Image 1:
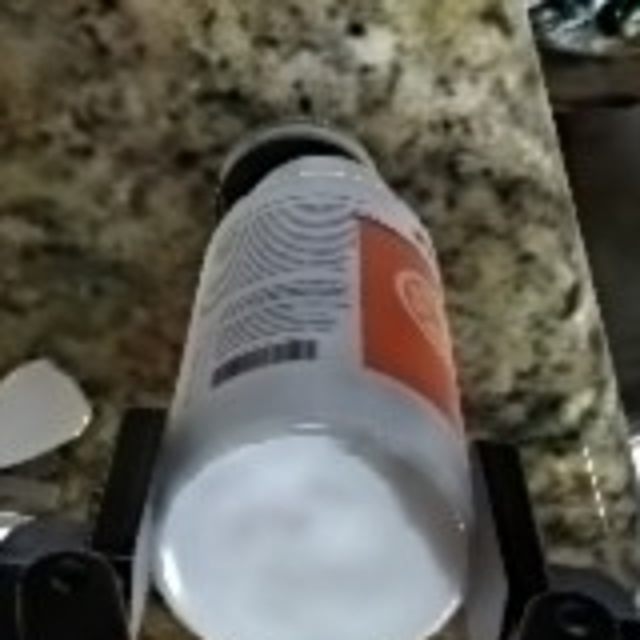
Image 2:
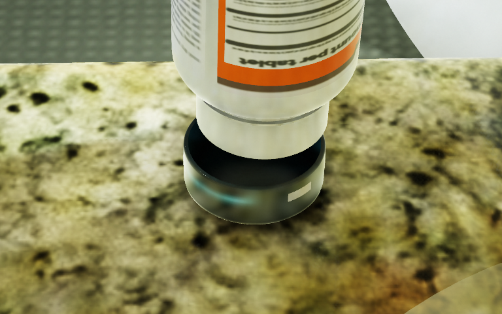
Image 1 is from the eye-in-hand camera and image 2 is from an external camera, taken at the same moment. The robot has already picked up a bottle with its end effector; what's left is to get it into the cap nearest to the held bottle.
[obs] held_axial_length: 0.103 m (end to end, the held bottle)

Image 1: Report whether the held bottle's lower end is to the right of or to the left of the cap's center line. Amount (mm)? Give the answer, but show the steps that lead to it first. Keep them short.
Leading end at (322, 227), cap at (298, 214)
Gap along the axis ≈ 5.3 mm
Pushed straight in, it lands at (322, 216)
Its miss has a component of 24.1 px right
Scale that way ≈ 4.21 px/mm
Offset = 24.1 / 4.21 = 5.7 mm
Final answer: 5.7 mm right
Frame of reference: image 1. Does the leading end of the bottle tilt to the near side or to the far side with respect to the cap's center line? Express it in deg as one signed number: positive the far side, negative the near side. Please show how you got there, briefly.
If it were straight, the bottle would be seen about 27° from end-on
It's seen about 29° from end-on
Its tail end leans 29 - 27 = 2° to the far side, so its leading end points to the near side
Final answer: -2
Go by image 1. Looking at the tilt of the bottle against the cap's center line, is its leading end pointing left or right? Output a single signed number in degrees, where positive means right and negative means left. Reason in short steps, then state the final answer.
Leading end at (322, 227)
50 mm back along its center line: (318, 351)
If it were straight, that would be at (322, 347)
The difference has a component of 3.0 px left
At about 5.2 px/mm, that's 3.0 / 5.2 = 0.6 mm
Its tail end leans asin(0.6 / 50) = 1° that way, so its leading end points right
Final answer: +1
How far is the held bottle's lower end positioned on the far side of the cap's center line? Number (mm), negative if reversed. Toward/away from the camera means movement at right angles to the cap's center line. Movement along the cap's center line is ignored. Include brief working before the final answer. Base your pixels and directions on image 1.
Image 1: leading end at (322, 227), cap at (298, 214)
Image 2: leading end at (261, 114), cap at (254, 141)
Let g be the gap along the axis, d the offset away from image 1's camera, and s the offset to the right in image 1
s ≈ 5.7 mm
In image 1 it looks 2.7 mm out along the axis: 0.45 g + 0.89 d - 0.02 s = 2.7
In image 2 it looks 7.6 mm out along the axis: 0.76 g - 0.17 d + 0.63 s = 7.6
Solving: g = 5.4 mm, d = 0.4 mm
Final answer: +0.4
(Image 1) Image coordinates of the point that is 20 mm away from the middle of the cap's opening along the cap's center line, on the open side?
(296, 255)
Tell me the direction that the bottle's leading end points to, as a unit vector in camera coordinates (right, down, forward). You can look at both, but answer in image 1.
[0.00, -0.39, 0.92]
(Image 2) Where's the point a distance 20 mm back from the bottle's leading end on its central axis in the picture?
(264, 58)
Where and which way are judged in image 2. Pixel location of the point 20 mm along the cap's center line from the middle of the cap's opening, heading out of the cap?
(255, 85)
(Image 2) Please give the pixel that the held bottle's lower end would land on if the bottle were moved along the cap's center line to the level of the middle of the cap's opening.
(261, 129)
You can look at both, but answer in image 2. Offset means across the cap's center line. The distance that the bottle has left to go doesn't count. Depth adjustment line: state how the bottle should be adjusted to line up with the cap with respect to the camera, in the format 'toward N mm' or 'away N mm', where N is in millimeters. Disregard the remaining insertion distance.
toward 5.4 mm
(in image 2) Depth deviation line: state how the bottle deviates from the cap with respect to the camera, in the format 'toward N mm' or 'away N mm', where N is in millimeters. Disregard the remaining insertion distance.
away 5.4 mm
